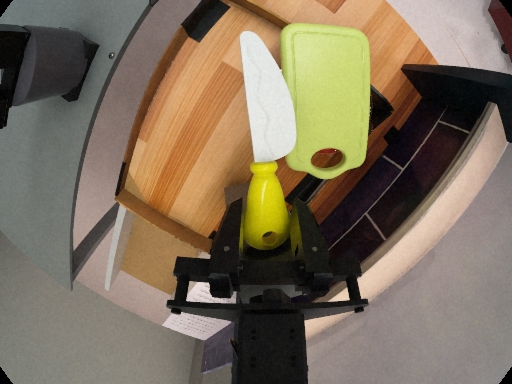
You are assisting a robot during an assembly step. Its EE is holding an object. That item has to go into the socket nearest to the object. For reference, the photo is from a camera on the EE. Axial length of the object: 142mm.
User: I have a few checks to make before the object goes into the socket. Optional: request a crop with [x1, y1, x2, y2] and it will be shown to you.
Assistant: [150, 90, 370, 310]
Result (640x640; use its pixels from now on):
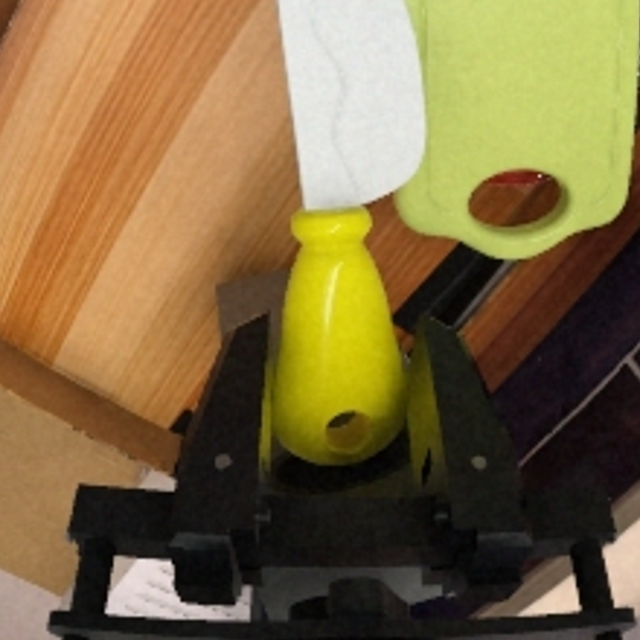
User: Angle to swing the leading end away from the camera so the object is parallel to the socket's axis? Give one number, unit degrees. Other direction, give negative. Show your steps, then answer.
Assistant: If it were straight, the object would be seen about 47° from end-on
It's seen about 58° from end-on
Its rear end leans 58 - 47 = 11° further from the camera, so its leading end points nearer to the camera
Final answer: +11
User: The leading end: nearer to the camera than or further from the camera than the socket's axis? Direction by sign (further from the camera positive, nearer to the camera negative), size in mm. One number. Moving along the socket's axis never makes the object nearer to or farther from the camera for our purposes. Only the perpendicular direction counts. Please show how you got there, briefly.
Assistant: Leading end at (342, 460), socket at (341, 460)
Gap along the axis ≈ 1.6 mm
Pushed straight in, it lands at (343, 465)
Its miss has a component of 4.8 px nearer to the camera
Scale that way ≈ 2.81 px/mm
Offset = 4.8 / 2.81 = 1.7 mm
Final answer: -1.7
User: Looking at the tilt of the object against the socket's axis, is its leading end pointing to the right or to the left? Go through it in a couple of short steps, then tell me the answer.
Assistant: Leading end at (342, 460)
50 mm back along its center line: (335, 254)
If it were straight, that would be at (311, 272)
The difference has a component of 27.8 px to the right
At about 4.94 px/mm, that's 27.8 / 4.94 = 5.6 mm
Its rear end leans asin(5.6 / 50) = 6° that way, so its leading end points to the left
Final answer: Left
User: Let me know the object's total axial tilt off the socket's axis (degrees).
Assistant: 13
